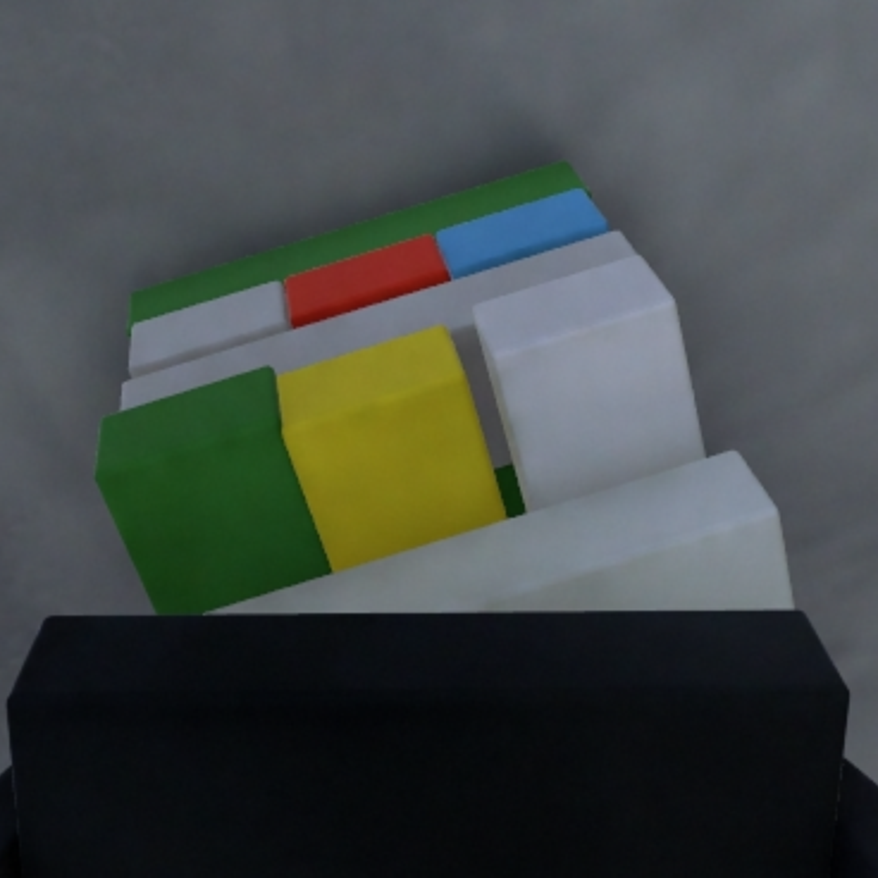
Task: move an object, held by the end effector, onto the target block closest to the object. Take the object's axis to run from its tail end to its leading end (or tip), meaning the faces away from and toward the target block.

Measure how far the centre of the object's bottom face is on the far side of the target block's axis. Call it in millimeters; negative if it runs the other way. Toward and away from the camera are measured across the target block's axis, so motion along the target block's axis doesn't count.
+1.3
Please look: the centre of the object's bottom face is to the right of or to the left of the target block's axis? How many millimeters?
Left, 2.1 mm
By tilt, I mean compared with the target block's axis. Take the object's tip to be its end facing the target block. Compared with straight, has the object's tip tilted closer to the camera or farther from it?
Farther from the camera.
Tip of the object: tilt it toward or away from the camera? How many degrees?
Toward, 9°
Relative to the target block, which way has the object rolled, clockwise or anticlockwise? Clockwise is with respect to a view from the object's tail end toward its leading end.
Clockwise
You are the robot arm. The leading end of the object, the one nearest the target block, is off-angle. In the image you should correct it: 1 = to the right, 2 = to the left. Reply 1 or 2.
2
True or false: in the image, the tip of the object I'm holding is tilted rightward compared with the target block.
True
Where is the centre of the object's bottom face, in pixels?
[427, 713]
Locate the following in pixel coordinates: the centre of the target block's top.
[397, 475]
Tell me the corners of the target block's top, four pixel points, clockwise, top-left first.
[276, 429], [468, 369], [511, 518], [330, 575]
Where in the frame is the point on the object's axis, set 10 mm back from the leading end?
[431, 808]
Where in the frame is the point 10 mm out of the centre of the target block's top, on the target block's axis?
[415, 542]
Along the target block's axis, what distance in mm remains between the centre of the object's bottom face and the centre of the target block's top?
27.6 mm
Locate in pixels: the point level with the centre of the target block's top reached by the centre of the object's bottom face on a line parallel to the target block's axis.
[376, 494]
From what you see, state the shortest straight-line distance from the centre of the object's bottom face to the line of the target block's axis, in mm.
2.5 mm
